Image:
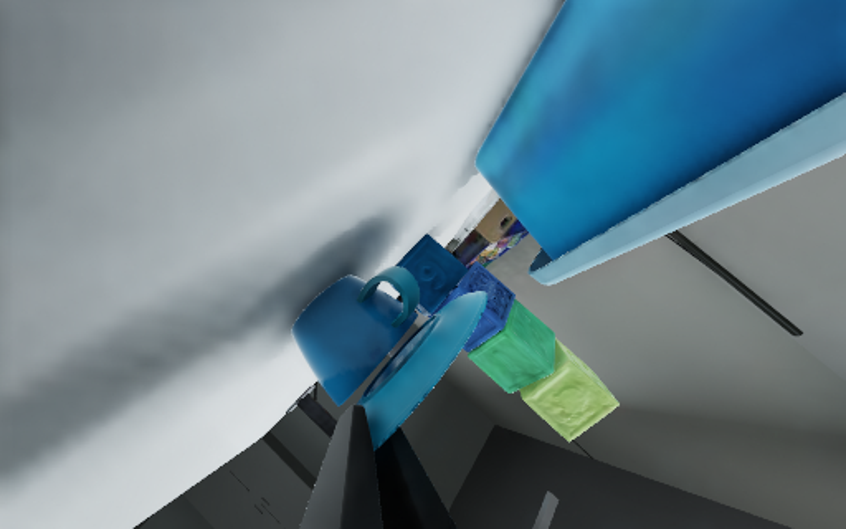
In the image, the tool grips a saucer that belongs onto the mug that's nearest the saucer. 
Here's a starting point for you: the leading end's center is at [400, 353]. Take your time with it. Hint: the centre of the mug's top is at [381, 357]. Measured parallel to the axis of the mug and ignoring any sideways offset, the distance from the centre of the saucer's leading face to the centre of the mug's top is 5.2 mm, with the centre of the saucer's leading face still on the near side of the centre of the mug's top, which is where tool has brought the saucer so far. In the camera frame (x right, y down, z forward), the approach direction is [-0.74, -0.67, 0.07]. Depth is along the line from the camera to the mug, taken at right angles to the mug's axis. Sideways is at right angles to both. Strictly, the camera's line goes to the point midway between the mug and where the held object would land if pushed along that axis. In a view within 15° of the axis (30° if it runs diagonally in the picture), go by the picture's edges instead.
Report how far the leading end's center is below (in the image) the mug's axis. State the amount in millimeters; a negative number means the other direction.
-7.9

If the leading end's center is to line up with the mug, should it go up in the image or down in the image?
down

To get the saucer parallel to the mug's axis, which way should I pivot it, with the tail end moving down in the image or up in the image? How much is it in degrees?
up, 1 deg
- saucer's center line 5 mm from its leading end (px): [408, 360]
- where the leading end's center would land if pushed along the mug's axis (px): [392, 345]
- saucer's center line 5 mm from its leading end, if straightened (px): [408, 360]
